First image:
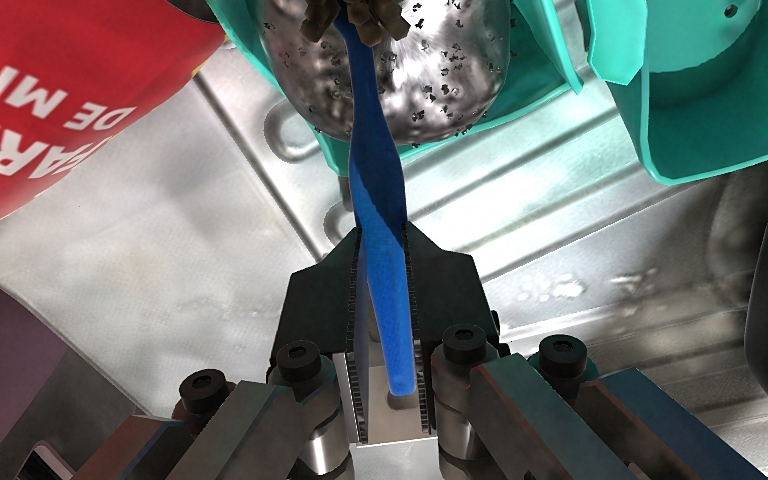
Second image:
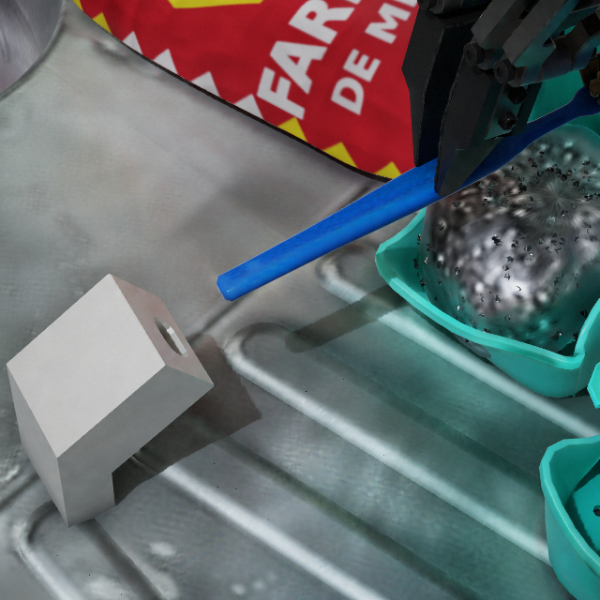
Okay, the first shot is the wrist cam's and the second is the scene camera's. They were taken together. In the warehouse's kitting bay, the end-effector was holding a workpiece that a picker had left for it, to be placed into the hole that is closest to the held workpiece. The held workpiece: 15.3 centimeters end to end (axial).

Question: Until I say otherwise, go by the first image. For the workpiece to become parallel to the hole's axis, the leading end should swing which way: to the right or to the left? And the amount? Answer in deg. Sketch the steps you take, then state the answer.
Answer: Leading end at [403, 390]
50 mm back along its center line: [390, 298]
If it were straight, that would be at [400, 373]
The difference has a component of 9.9 px to the left
At about 3.63 px/mm, that's 9.9 / 3.63 = 2.7 mm
Its tail end leans asin(2.7 / 50) = 3° that way, so its leading end points to the right
Answer: left, 3°
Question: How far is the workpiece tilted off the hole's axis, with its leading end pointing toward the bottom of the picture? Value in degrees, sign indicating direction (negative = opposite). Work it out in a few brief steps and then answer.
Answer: Leading end at [403, 390]
50 mm back along its center line: [390, 298]
If it were straight, that would be at [400, 373]
The difference has a component of 79.0 px toward the top of the picture
At about 3.62 px/mm, that's 79.0 / 3.62 = 21.8 mm
Its tail end leans asin(21.8 / 50) = 26° that way, so its leading end points toward the bottom of the picture
Answer: +26
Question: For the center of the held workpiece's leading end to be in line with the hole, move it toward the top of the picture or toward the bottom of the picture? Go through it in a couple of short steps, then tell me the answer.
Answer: Leading end at [403, 390], hole at [404, 393]
Gap along the axis ≈ 21.0 mm
Pushed straight in, it lands at [403, 395]
Its miss has a component of 1.9 px toward the bottom of the picture
Scale that way ≈ 2.7 px/mm
Offset = 1.9 / 2.7 = 0.7 mm
Answer: up
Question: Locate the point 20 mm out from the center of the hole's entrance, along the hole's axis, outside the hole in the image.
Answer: [403, 388]
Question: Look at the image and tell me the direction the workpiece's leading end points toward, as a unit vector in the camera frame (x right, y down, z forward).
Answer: [0.10, 0.71, 0.69]
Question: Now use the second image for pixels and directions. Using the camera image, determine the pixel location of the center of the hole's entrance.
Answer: [170, 337]
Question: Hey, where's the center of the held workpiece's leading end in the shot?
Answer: [220, 291]
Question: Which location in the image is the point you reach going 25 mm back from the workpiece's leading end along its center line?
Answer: [293, 252]
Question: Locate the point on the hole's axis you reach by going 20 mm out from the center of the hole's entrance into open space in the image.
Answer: [219, 294]
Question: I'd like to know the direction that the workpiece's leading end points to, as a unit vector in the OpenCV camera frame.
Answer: [-0.86, 0.46, -0.20]
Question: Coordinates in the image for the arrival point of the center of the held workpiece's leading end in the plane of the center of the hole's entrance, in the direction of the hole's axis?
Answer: [168, 335]
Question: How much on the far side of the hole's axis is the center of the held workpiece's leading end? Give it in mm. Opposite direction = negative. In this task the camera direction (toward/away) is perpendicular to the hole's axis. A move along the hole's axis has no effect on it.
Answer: -0.4
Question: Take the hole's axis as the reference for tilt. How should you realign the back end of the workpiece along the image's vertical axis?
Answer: Tilt it up
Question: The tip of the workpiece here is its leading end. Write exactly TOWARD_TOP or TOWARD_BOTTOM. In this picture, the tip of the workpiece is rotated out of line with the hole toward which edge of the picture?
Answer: TOWARD_TOP
